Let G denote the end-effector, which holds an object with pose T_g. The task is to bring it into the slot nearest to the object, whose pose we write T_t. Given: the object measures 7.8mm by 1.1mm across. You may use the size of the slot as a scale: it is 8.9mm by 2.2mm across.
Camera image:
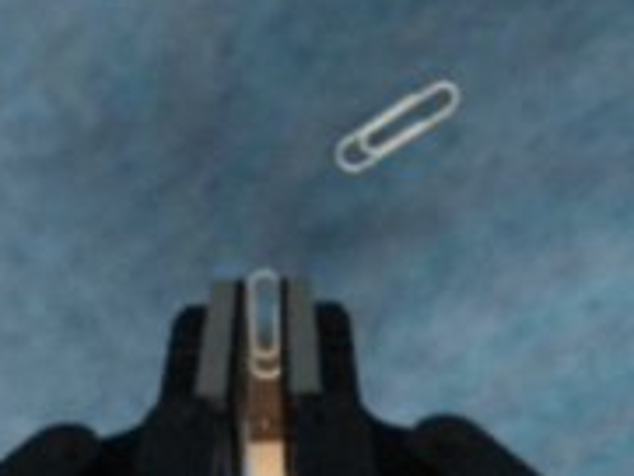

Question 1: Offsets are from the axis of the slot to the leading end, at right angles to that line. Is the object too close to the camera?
No.
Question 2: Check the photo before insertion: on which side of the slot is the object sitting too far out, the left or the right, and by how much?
The left, 3.0 mm
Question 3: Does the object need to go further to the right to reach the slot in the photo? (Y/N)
Y
